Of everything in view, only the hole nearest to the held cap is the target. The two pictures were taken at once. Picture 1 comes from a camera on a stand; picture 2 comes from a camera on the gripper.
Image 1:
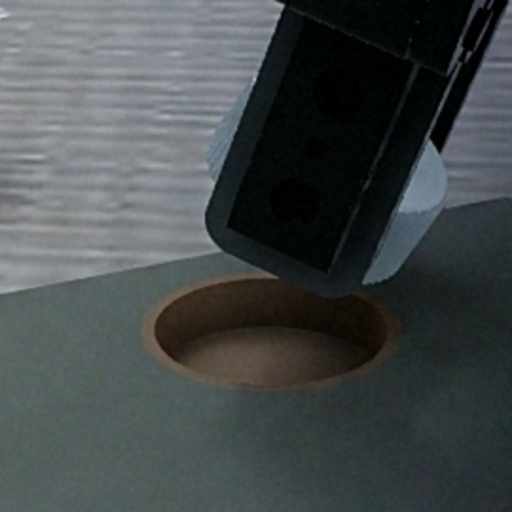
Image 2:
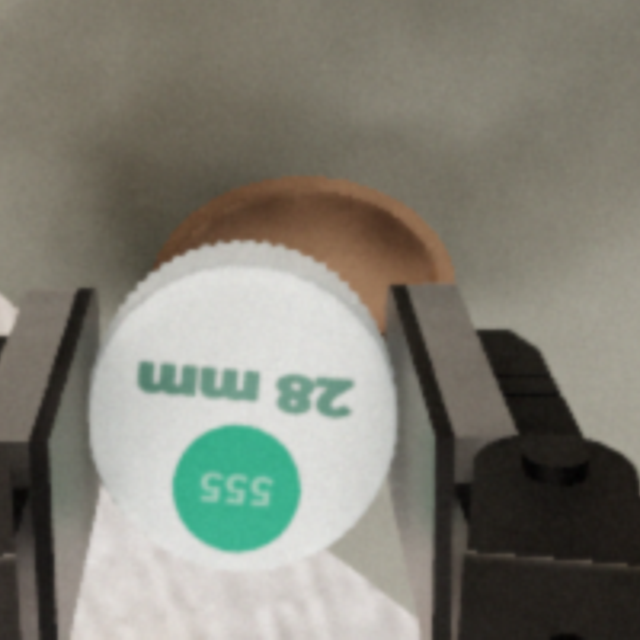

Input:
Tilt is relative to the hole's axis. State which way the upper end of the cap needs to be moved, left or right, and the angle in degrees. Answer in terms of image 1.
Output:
Left, 31 degrees

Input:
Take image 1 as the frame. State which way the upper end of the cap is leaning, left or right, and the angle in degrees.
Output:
Right, 31 degrees

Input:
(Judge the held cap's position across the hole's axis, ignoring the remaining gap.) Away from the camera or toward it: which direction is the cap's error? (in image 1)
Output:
Away from the camera.

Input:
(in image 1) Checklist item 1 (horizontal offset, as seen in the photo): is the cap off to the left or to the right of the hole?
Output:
Right

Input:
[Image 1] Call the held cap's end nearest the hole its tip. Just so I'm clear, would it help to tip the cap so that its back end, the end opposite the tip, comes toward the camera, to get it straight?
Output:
No

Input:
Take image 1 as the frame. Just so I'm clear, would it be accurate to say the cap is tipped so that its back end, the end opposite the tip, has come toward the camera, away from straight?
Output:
Yes
